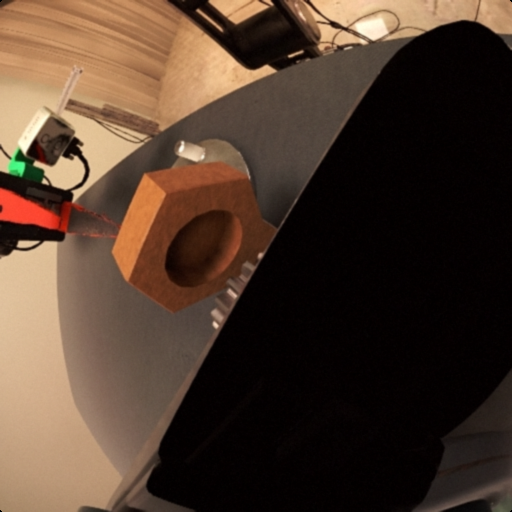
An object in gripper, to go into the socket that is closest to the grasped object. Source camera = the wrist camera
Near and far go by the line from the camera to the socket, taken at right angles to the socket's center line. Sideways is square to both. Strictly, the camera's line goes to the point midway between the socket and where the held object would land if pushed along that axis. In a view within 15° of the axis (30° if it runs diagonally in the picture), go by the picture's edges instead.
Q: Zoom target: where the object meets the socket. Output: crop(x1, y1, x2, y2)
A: crop(120, 180, 310, 370)
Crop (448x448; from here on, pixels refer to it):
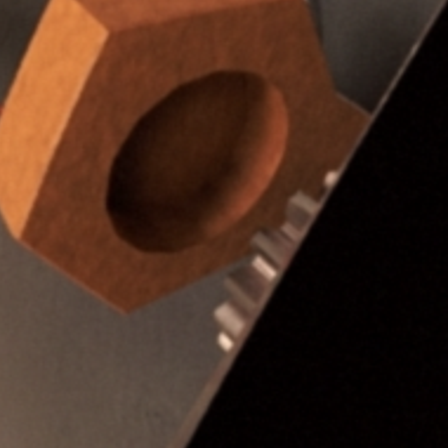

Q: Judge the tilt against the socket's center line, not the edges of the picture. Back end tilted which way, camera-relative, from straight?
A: Away from the camera.

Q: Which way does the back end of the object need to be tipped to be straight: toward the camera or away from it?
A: The back end needs to be tipped toward the camera.

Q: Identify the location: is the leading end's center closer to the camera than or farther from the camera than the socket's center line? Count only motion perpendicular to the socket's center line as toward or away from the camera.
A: Farther

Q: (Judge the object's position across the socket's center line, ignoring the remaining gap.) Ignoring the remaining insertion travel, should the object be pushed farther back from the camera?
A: No.

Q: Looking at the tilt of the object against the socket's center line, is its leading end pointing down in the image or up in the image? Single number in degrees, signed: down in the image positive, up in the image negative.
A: 2

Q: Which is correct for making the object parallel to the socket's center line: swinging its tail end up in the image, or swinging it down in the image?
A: Down

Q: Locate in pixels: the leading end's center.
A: (304, 262)

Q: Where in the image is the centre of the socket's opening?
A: (203, 168)

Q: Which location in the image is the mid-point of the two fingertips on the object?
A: (376, 305)

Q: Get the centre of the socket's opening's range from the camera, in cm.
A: 11.7 cm

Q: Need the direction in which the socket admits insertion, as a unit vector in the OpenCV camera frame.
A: [-0.66, -0.55, 0.51]

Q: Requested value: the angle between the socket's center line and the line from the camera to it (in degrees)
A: 50 degrees

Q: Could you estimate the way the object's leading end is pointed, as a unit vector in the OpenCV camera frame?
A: [-0.70, -0.54, 0.47]

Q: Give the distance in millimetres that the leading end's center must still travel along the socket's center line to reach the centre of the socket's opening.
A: 27 mm

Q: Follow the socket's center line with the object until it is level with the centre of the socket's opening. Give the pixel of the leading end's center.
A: (219, 179)

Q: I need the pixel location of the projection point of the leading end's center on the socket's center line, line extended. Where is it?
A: (290, 253)

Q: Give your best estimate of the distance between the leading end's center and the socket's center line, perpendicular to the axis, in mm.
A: 6 mm
